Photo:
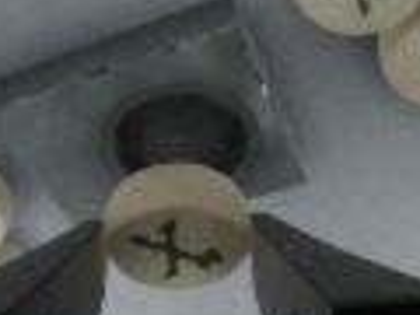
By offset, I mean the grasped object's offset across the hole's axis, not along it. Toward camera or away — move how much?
5.2 mm away from the camera.

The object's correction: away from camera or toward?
Away from the camera.
